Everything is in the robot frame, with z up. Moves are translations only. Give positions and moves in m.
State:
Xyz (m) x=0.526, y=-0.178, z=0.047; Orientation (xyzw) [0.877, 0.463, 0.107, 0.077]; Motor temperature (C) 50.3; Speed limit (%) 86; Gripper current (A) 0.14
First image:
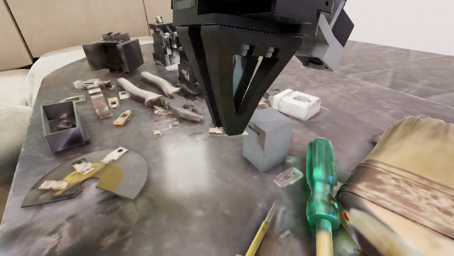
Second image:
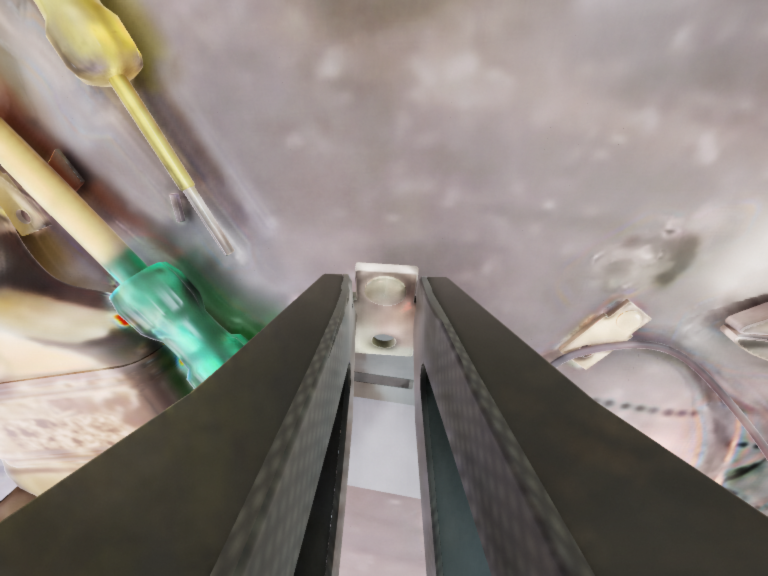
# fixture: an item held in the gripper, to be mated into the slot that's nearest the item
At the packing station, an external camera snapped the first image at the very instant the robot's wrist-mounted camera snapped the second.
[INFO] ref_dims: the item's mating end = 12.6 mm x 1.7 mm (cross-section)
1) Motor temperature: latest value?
50.3 C

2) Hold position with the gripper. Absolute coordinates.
x=0.526, y=-0.178, z=0.047
